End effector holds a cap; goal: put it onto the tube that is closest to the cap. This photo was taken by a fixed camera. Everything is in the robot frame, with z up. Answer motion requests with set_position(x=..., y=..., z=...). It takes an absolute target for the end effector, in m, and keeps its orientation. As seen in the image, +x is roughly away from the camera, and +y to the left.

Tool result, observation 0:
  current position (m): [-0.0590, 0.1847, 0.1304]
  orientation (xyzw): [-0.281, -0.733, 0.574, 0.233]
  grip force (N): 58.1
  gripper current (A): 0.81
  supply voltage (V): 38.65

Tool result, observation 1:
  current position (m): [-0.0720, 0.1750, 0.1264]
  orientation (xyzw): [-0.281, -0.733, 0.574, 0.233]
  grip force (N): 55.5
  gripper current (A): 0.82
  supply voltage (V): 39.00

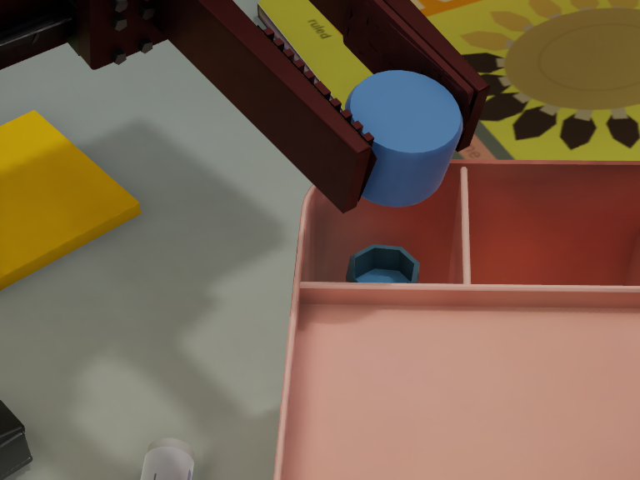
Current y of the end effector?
0.1750

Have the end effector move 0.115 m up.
set_position(x=-0.0720, y=0.1750, z=0.2414)
